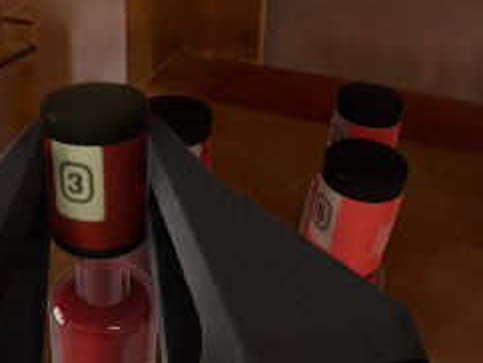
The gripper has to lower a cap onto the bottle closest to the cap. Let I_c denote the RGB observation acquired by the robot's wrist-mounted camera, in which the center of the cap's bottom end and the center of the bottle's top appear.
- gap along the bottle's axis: 8.7 mm
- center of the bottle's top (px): (102,254)

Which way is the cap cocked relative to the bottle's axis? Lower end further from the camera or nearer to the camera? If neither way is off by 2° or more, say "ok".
nearer
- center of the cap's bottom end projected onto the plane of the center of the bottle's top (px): (100,258)
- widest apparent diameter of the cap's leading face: 96 px
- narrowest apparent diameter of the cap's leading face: 54 px
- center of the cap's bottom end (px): (99,230)

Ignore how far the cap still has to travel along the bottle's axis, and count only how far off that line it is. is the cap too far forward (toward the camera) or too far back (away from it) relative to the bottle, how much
too far forward, 1.8 mm

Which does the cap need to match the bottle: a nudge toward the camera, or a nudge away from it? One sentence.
It needs a nudge away from the camera.
